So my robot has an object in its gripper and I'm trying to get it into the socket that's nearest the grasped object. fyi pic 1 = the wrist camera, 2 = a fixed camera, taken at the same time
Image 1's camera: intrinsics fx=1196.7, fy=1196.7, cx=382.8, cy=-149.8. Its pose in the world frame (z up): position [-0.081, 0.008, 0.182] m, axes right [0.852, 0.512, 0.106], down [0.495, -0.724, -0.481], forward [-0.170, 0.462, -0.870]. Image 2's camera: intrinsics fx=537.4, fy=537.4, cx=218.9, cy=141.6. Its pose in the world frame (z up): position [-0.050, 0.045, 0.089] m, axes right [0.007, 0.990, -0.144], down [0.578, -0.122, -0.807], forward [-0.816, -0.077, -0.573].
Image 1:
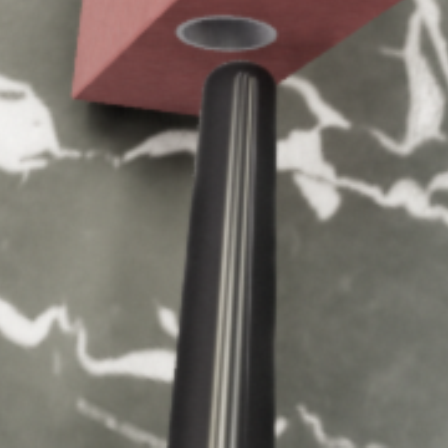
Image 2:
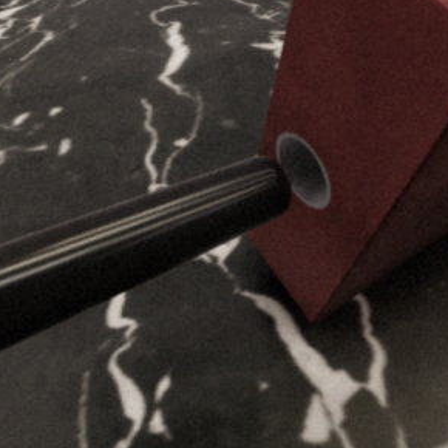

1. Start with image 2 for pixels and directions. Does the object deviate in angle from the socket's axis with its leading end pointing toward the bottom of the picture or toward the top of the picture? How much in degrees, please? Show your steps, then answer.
Leading end at (284, 179)
30 mm back along its center line: (78, 265)
If it were straight, that would be at (85, 287)
The difference has a component of 22.7 px toward the top of the picture
At about 8.5 px/mm, that's 22.7 / 8.5 = 2.7 mm
Its rear end leans asin(2.7 / 30) = 5° that way, so its leading end points toward the bottom of the picture
=> down, 5°
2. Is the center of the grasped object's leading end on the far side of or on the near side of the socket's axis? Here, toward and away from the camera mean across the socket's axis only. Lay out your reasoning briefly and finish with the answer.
Image 2: leading end at (284, 179), socket at (301, 170)
Image 1: leading end at (241, 64), socket at (226, 34)
Let g be the gap along the axis, d the offset away from image 2's camera, and s the offset downward in image 2
s ≈ -0.1 mm
In image 2 it looks 2.8 mm out along the axis: 0.89 g + 0.46 d = 2.8
In image 1 it looks 2.0 mm across the axis (right is positive): -0.68 d + 0.73 s = 2.0
Solving: g = 4.7 mm, d = -3.0 mm
=> near side
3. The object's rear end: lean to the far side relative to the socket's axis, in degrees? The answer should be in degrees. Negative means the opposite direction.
-5
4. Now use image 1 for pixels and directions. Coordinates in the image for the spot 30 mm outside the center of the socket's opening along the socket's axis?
(213, 285)
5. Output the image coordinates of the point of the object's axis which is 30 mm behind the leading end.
(228, 319)
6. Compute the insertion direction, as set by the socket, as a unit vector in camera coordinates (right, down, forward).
[-0.01, -0.88, 0.48]
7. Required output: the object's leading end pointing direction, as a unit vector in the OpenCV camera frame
[-0.03, -0.81, 0.59]
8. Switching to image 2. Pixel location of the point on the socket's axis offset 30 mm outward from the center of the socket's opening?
(119, 270)
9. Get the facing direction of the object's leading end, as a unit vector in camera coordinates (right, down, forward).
[0.85, -0.30, 0.43]
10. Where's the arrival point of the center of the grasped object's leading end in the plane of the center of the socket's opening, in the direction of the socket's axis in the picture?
(310, 165)
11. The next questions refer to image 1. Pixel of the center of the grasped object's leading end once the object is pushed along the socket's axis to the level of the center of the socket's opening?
(242, 28)
